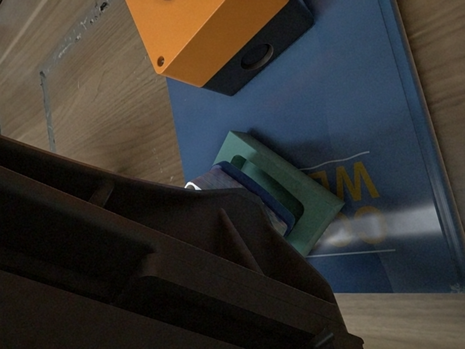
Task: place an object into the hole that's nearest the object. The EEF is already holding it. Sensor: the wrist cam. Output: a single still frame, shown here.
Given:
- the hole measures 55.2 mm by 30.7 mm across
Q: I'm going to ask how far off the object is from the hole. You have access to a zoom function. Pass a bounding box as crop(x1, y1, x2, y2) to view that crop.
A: crop(170, 140, 350, 320)
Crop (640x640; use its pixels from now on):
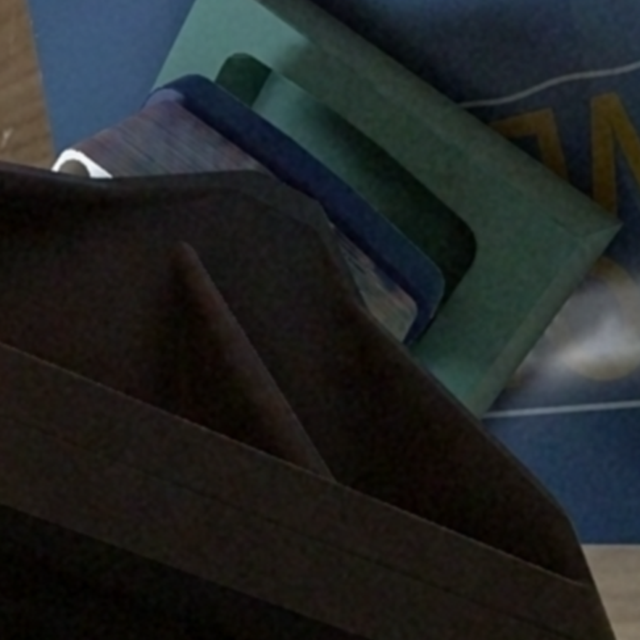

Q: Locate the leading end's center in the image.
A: (278, 223)

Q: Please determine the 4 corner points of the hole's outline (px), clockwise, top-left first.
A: (237, 35), (492, 233), (389, 387), (163, 179)

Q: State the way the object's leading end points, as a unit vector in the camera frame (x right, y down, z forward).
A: [0.38, -0.24, 0.89]

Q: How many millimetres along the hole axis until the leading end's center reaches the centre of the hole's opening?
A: 10.2 mm

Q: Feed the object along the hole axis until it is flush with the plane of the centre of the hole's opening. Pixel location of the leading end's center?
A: (312, 216)

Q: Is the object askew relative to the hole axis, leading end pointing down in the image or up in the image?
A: Up

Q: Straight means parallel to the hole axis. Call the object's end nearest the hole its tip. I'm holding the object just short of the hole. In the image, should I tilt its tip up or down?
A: Down

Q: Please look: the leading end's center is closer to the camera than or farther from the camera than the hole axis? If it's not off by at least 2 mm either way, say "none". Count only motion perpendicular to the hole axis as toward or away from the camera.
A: none

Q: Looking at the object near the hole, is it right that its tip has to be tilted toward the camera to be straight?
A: Yes

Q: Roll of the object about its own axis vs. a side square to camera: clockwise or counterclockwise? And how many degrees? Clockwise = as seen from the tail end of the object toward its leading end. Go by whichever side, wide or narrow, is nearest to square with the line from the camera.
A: Counterclockwise, 7°

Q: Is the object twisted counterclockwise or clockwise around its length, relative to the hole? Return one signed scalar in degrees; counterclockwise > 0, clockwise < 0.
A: -8

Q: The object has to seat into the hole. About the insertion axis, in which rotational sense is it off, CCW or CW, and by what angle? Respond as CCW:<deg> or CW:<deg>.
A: CW:8

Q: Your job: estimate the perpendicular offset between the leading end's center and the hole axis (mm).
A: 2.2 mm
